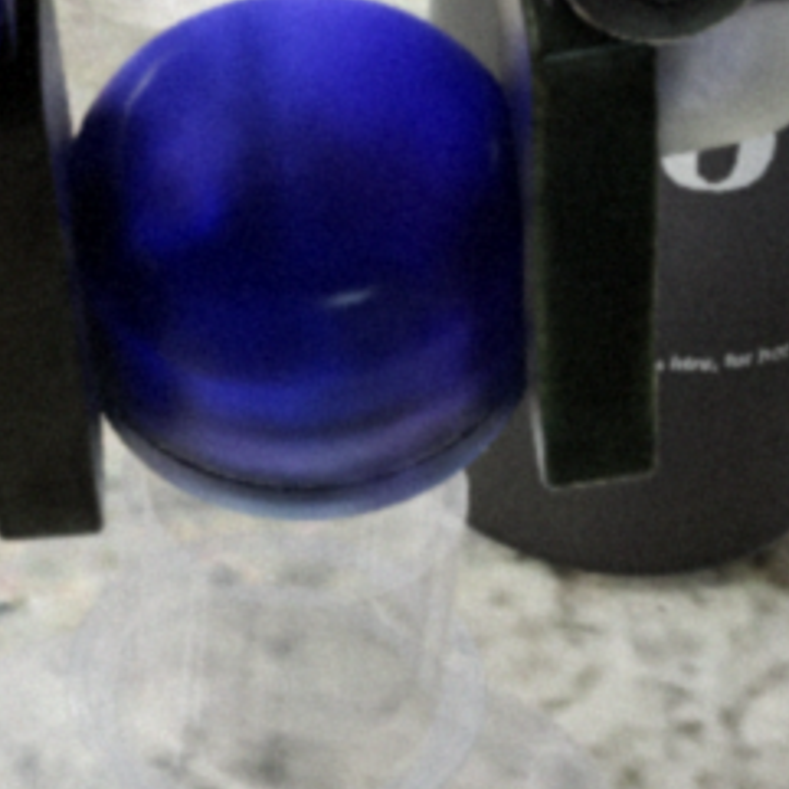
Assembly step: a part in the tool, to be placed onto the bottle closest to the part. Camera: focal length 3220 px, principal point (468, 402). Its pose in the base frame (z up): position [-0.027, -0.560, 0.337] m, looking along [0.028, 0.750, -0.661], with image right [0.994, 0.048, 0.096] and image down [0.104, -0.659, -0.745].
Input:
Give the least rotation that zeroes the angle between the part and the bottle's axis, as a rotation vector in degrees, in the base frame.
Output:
[-16, 5, 0]
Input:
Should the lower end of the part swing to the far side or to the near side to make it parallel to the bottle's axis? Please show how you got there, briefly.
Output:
If it were straight, the part would be seen about 50° from end-on
It's seen about 35° from end-on
Its upper end leans 50 - 35 = 15° to the near side, so its lower end points to the far side
=> near side
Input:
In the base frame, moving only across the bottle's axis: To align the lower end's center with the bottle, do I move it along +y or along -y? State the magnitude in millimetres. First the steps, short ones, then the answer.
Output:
Move right ≈ -0.2 mm, along [1.00, 0.03, 0.00]
Move to the far side ≈ 5.4 mm, along [-0.03, 1.00, 0.00]
y: -0.2 × 0.03 + 5.4 × 1.0 = 5.4 mm
=> +y, 5.4 mm
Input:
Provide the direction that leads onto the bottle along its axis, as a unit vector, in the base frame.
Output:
[0.00, 0.00, -1.00]
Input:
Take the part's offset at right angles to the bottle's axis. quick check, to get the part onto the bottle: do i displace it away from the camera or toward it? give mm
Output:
away from the camera, 5.4 mm
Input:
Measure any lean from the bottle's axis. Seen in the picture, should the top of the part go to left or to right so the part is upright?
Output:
right
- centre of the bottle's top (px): (295, 482)
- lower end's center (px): (311, 328)
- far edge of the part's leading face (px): (321, 148)
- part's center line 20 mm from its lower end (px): (296, 146)
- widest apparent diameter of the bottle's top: 347 px
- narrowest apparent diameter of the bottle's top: 237 px
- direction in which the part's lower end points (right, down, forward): [0.01, 0.55, 0.84]
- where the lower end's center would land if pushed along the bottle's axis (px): (294, 534)
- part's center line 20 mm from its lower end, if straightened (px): (332, 88)
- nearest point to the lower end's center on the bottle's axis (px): (312, 277)
